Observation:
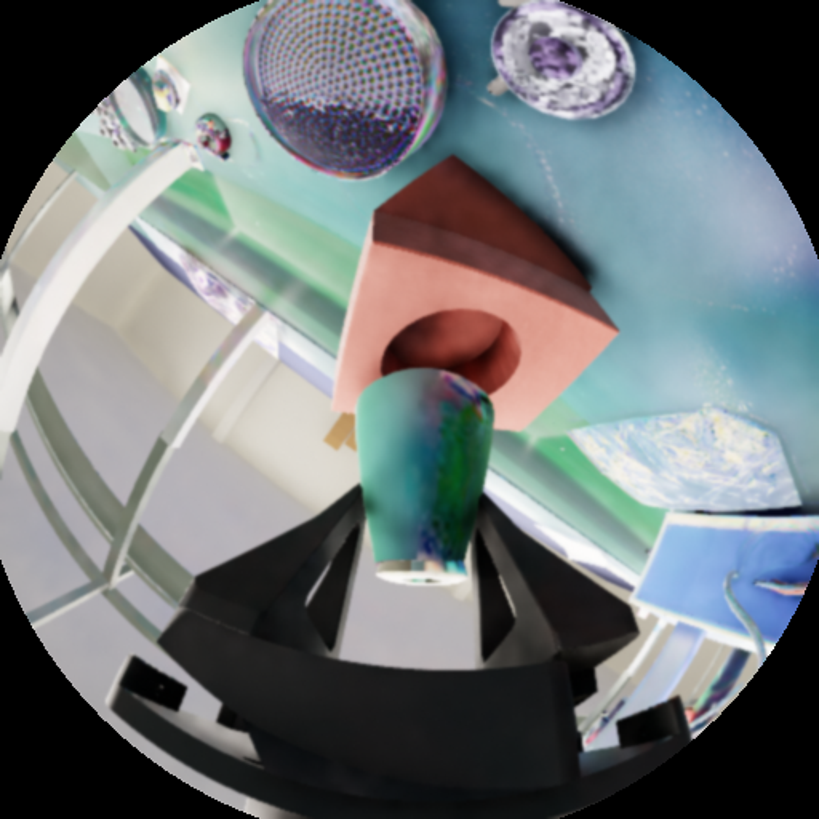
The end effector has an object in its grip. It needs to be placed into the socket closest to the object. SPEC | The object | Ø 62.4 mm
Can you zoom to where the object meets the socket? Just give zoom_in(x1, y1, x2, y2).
zoom_in(220, 250, 650, 680)
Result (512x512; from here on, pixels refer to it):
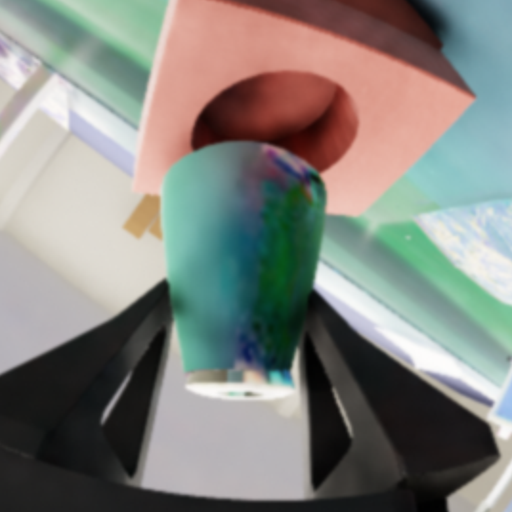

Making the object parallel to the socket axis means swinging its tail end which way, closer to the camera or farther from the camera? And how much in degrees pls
6 degrees farther

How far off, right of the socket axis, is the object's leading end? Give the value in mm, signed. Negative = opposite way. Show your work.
Leading end at (243, 195), socket at (277, 139)
Gap along the axis ≈ 13.8 mm
Pushed straight in, it lands at (239, 167)
Its miss has a component of 42.3 px left
Scale that way ≈ 2.57 px/mm
Offset = 42.3 / 2.57 = 16.5 mm
Answer: -16.5

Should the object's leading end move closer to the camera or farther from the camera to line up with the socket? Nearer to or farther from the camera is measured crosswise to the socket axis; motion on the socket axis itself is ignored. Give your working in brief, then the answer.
Leading end at (243, 195), socket at (277, 139)
Gap along the axis ≈ 13.8 mm
Pushed straight in, it lands at (239, 167)
Its miss has a component of 20.6 px farther from the camera
Scale that way ≈ 1.64 px/mm
Offset = 20.6 / 1.64 = 12.6 mm
Answer: Closer

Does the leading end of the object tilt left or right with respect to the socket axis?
Right

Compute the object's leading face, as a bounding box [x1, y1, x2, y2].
[166, 138, 320, 236]

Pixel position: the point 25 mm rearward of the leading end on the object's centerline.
(241, 252)

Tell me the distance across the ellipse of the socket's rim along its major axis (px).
170

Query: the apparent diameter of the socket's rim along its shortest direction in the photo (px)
114

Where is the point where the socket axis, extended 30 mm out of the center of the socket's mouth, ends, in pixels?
(292, 206)

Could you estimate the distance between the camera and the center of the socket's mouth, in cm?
13.5 cm

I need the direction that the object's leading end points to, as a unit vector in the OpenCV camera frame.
[0.06, -0.77, 0.64]

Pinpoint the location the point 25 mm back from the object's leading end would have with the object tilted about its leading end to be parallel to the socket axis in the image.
(251, 254)

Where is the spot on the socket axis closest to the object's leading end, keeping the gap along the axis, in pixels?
(284, 168)
